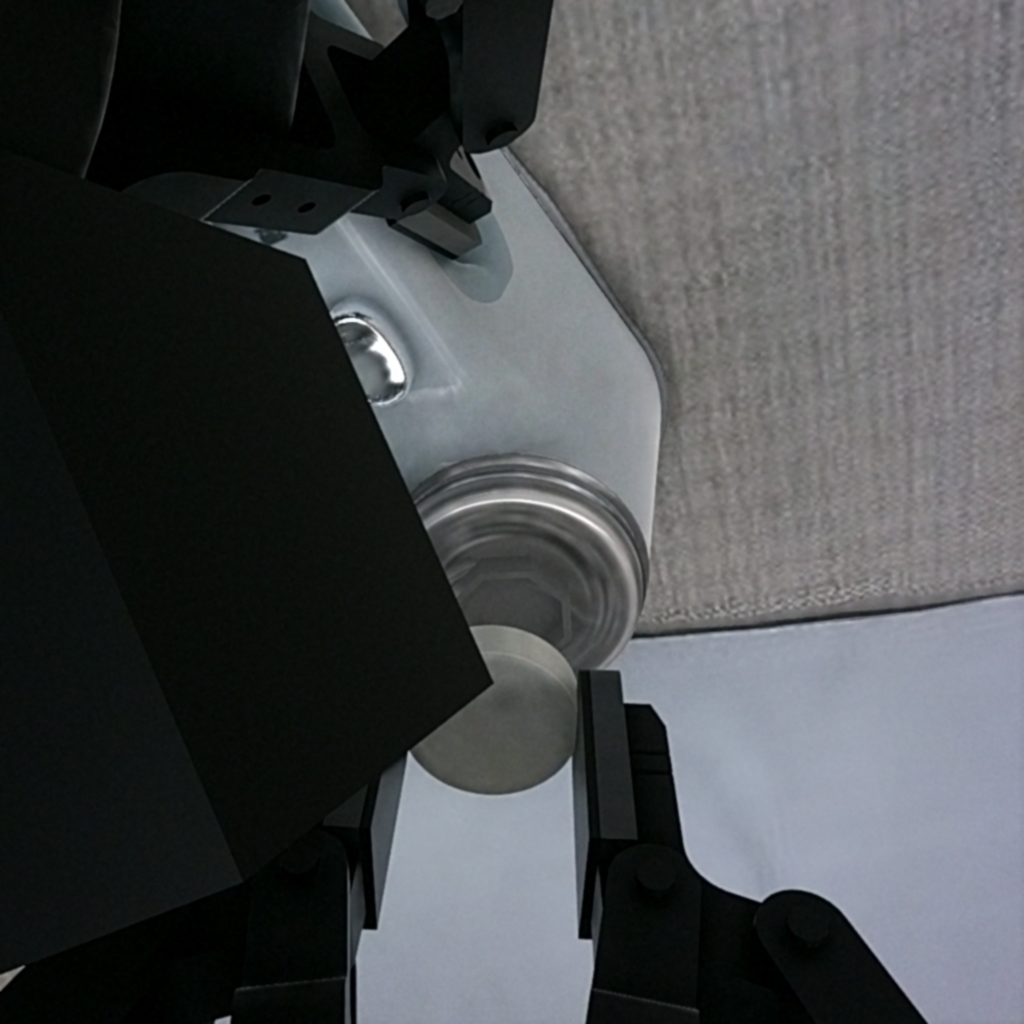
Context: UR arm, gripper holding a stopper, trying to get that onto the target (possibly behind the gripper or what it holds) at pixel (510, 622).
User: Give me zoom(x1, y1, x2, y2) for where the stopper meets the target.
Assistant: zoom(310, 540, 660, 890)
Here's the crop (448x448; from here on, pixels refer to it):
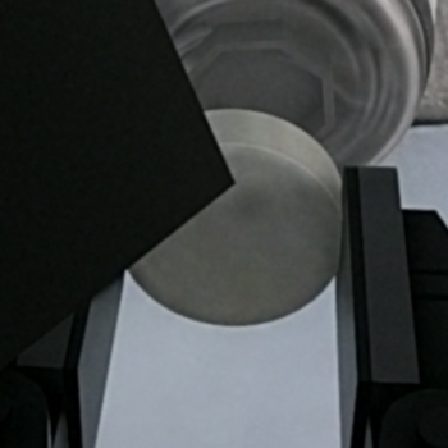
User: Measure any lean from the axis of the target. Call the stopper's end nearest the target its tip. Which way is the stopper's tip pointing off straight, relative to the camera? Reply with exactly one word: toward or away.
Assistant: away
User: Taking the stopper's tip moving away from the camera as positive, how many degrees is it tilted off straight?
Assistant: 3°
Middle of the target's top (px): (256, 105)
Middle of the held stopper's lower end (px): (233, 202)
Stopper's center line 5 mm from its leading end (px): (231, 225)
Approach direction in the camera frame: [0.03, -0.49, 0.87]
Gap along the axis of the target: 22.5 mm
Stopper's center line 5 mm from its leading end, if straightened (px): (231, 226)
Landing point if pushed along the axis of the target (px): (240, 105)
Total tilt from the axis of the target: 3 deg
